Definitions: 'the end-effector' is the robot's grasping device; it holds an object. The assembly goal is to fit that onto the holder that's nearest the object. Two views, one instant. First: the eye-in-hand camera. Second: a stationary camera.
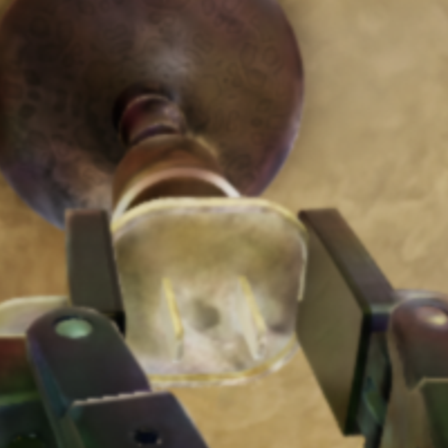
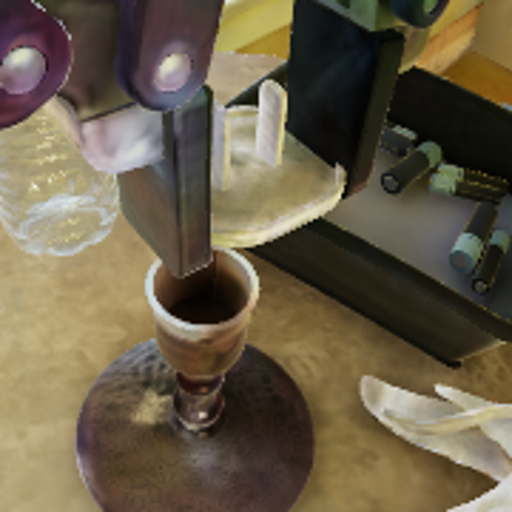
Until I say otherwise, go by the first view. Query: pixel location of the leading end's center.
(201,290)
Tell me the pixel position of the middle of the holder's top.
(180,234)
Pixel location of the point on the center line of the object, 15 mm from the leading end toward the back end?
(216,336)
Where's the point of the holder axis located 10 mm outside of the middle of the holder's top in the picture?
(185,255)
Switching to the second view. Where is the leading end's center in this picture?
(242,175)
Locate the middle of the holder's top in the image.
(202,284)
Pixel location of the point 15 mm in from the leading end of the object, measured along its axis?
(245,112)
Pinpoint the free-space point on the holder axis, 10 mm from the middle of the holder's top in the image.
(203,258)
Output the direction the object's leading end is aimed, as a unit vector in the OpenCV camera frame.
[0.05, 0.56, 0.83]
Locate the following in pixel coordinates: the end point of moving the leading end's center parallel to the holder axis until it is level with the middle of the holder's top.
(229,305)
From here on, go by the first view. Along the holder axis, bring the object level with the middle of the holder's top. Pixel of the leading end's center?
(174,192)
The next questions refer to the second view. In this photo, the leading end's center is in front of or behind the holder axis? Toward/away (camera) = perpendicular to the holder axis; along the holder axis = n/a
in front
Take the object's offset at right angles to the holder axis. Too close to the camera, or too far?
Too close.
